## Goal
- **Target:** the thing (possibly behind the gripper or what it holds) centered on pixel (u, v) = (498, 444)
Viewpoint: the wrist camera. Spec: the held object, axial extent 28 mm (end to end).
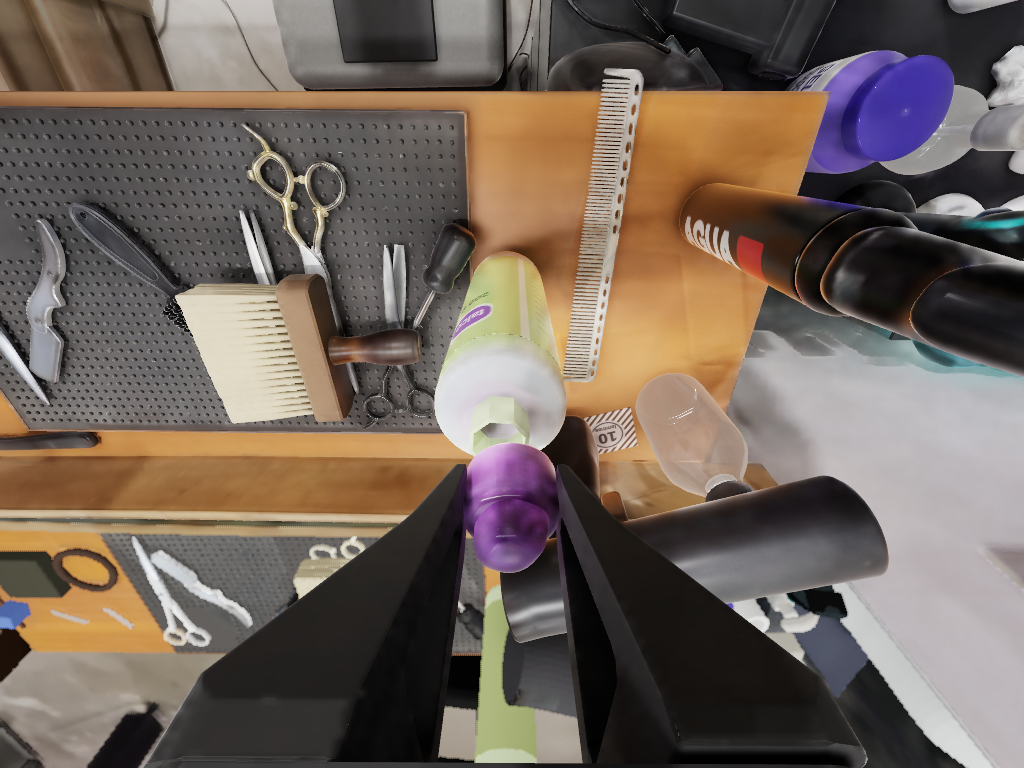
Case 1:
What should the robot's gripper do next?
Swing the held object's tail end 3° closer to the camera, pivoting on its leading end. Shift the held object 4 mm left and 2 mm farther from the camera. Then slide it straight on.
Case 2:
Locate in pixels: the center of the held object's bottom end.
(510, 474)
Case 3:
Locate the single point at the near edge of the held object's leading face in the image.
(512, 440)
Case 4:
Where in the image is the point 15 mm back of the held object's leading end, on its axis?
(511, 513)
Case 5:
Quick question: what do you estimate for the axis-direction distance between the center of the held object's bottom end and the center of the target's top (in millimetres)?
17
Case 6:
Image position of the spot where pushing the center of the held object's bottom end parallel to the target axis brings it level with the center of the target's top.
(511, 440)
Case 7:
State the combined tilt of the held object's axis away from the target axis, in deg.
4
